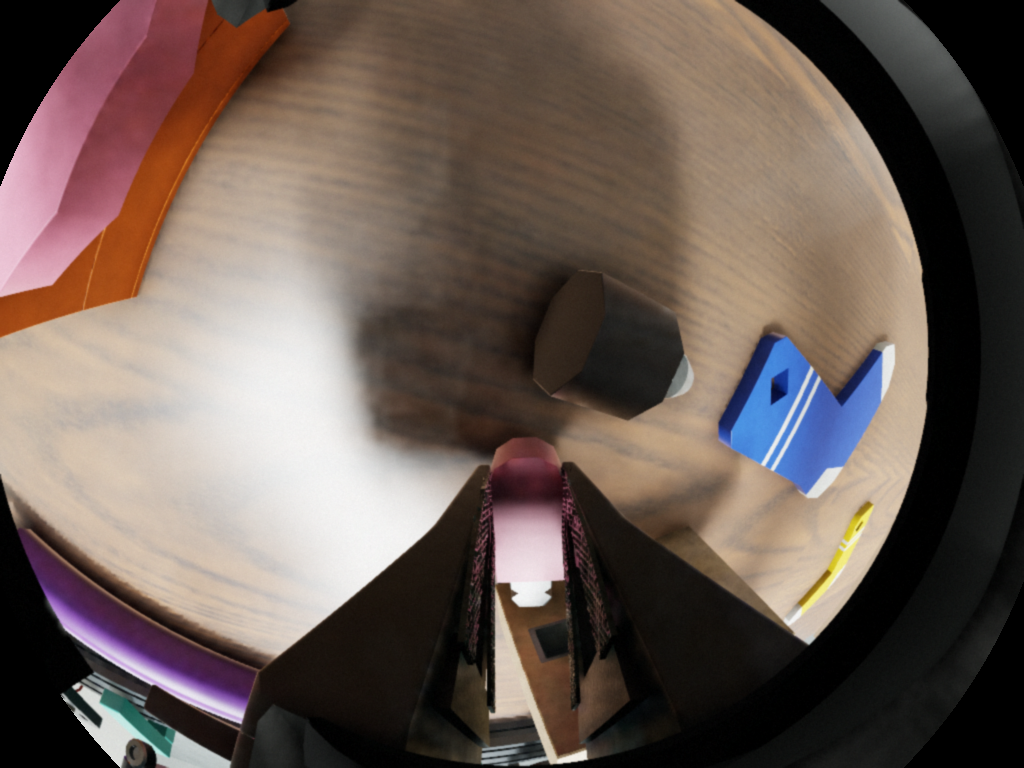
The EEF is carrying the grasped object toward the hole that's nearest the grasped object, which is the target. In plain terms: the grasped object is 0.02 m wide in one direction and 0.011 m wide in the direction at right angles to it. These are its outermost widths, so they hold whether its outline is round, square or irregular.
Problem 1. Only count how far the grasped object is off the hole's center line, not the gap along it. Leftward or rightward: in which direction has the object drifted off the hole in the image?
Leftward
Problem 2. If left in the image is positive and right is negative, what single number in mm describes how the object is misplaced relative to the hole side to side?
+13.2 mm
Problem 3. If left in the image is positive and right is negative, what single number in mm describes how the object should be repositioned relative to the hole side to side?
-13.2 mm
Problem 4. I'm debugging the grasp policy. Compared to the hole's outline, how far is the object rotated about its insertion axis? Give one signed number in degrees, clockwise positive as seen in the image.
16°
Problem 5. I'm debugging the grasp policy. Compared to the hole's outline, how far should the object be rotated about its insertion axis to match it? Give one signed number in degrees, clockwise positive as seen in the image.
-16°
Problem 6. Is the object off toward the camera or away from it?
away
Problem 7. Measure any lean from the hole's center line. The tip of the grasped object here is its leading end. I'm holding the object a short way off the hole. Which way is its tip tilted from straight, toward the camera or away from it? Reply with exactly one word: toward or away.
toward
